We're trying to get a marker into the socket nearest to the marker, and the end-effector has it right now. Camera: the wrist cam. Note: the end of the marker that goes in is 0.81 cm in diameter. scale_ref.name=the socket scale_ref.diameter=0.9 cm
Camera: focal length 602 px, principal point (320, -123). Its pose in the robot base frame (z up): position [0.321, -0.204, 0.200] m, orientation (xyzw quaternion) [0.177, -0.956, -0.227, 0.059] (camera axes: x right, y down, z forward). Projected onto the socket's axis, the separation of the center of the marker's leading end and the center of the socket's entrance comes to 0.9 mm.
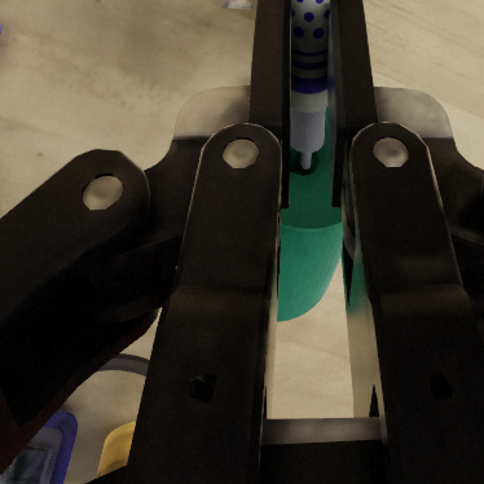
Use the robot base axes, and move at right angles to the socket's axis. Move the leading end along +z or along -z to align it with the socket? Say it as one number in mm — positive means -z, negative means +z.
3.0

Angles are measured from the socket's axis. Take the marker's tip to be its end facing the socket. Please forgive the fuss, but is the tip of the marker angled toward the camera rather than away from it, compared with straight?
Yes

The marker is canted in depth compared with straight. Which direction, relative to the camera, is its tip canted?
Toward the camera

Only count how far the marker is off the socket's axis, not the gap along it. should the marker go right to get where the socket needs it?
no

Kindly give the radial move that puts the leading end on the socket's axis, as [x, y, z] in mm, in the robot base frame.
[0.9, 0.1, -3.0]

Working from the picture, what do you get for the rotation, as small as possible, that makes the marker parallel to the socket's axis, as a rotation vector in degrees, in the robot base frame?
[-8, -1, -12]

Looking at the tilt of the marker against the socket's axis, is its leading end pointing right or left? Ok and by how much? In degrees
right, 13°

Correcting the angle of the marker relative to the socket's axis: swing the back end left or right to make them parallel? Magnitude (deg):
right, 13°

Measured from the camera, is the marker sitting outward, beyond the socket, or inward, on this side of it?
Inward

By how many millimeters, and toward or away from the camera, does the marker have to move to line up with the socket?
2.6 mm away from the camera.

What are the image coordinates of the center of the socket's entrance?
(301, 158)

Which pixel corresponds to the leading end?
(305, 167)

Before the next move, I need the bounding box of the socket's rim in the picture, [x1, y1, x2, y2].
[283, 142, 319, 175]

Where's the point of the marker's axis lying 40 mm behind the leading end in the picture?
(310, 22)

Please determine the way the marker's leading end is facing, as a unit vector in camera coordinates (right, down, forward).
[-0.03, 0.94, 0.33]

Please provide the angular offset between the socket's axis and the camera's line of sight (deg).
40°

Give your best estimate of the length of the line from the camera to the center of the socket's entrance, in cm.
16.1 cm

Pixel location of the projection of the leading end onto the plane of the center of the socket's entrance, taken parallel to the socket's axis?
(304, 170)
